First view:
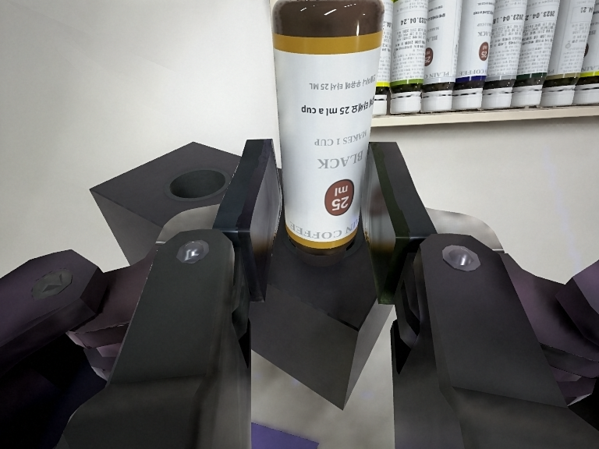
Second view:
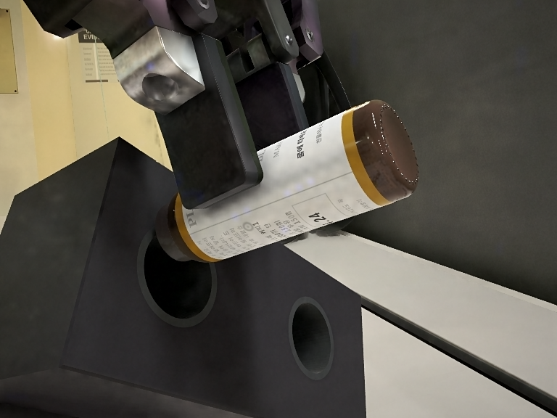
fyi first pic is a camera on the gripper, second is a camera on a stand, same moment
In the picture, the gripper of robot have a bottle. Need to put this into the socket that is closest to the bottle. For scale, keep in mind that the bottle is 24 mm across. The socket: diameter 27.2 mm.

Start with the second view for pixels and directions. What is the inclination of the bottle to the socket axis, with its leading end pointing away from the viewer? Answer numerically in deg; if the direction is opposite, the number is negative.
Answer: -1

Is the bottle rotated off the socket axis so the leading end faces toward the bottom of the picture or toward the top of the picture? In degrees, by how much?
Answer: down, 1 degree

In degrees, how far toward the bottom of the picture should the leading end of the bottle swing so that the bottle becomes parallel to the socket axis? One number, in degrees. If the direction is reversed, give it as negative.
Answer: -1

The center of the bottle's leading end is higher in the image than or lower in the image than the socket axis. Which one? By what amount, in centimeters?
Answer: higher, 1.17 cm

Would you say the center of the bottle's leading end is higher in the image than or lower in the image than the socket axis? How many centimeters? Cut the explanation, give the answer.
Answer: higher, 1.17 cm

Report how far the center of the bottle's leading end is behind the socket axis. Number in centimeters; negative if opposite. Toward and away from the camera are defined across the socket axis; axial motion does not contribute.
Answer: 0.20

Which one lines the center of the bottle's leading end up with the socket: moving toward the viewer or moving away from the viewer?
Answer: toward
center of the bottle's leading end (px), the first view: [320, 247]
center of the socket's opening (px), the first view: [322, 232]
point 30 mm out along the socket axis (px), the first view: [325, 163]
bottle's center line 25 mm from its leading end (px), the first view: [322, 189]
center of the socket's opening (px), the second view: [180, 273]
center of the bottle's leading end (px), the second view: [178, 232]
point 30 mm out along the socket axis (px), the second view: [258, 248]
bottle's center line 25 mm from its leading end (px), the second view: [242, 206]
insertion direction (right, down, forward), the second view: [-0.80, 0.28, 0.53]
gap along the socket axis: 0.27 cm
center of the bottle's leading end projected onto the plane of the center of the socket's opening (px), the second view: [172, 234]
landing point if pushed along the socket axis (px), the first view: [320, 253]

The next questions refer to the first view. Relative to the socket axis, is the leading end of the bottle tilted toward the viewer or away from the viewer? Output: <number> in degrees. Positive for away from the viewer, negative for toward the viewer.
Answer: 1
